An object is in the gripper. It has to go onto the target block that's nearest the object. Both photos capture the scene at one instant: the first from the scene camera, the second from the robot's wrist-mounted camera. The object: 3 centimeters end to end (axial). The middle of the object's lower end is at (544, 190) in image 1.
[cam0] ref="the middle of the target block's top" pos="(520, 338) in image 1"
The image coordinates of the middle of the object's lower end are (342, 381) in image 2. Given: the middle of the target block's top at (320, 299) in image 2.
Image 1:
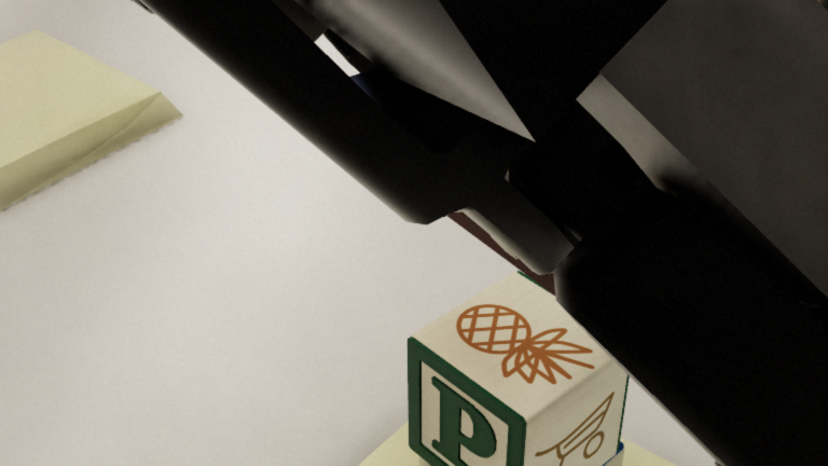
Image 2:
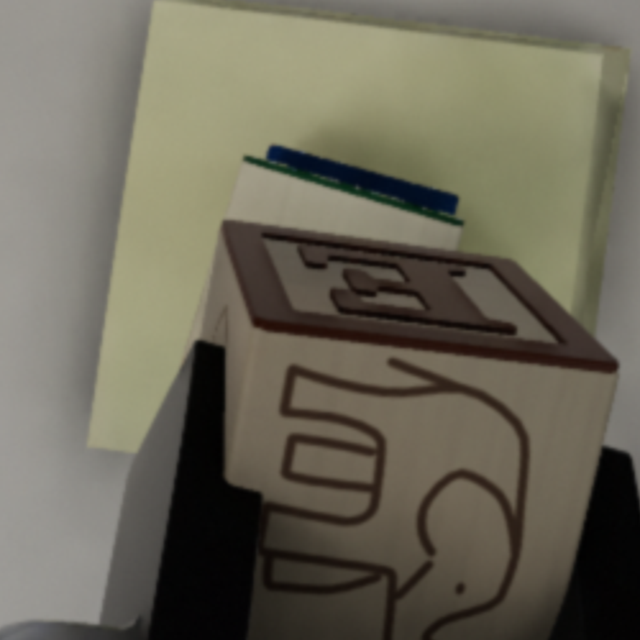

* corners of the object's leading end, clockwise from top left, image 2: (220, 217), (514, 258), (454, 530), (169, 504)
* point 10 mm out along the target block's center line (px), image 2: (314, 306)
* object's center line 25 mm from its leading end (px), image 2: (395, 494)
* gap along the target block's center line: 37.4 mm
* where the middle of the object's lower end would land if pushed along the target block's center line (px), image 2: (358, 339)
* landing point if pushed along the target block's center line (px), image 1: (531, 364)
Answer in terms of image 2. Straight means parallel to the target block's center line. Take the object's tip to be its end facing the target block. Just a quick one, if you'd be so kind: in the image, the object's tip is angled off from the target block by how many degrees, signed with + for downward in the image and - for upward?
-14°
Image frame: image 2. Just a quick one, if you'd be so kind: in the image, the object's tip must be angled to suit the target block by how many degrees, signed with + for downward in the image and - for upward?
+14°
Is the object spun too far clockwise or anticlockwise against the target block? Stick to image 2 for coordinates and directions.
anticlockwise
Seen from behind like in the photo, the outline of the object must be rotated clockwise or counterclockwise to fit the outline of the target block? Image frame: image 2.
clockwise
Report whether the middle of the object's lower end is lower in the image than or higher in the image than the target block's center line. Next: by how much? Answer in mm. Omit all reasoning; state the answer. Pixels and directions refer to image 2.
lower, 5.1 mm
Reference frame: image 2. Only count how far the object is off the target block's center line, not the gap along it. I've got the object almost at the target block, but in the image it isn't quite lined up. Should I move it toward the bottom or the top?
top
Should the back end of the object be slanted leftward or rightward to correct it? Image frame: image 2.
It should be slanted leftward.
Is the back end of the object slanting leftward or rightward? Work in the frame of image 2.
It slants rightward.
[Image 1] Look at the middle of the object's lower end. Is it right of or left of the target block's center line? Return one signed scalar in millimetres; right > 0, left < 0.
2.4
